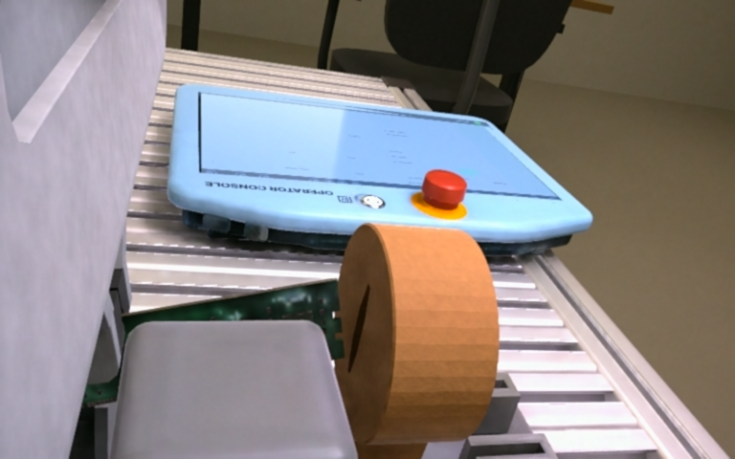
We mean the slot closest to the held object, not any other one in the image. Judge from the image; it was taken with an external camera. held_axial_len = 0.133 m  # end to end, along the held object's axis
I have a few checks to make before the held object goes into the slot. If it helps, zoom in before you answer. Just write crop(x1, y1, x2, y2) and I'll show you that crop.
crop(50, 89, 420, 459)
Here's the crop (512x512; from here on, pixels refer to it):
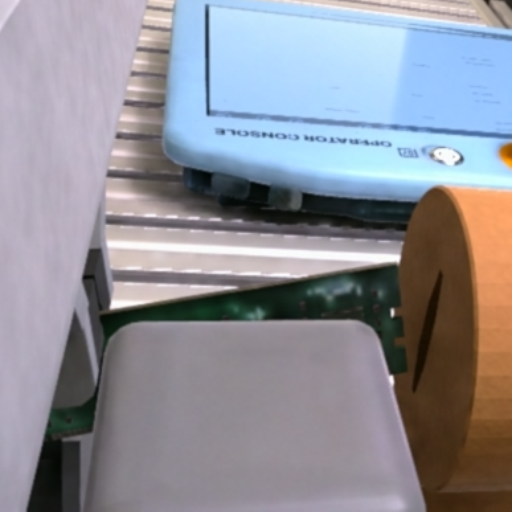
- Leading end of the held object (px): (402,318)
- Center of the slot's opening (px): (426,334)
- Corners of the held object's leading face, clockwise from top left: (396,260), (397,263), (408,371), (407,368)
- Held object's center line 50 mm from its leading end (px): (156,364)
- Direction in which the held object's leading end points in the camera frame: [0.97, -0.16, 0.16]
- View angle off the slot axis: 74°
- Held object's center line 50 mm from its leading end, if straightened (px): (149,312)
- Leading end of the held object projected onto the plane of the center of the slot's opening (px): (430,319)

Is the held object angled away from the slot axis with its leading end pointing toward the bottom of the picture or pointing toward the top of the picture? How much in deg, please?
Up, 12°

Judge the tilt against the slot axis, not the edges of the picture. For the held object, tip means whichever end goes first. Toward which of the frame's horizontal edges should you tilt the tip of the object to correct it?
Toward the bottom edge

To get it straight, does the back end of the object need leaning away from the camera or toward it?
Toward the camera

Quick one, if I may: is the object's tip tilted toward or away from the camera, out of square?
Toward

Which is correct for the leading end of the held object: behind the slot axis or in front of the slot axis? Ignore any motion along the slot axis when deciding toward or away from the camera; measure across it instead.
In front

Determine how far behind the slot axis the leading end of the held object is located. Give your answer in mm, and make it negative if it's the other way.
-3.0
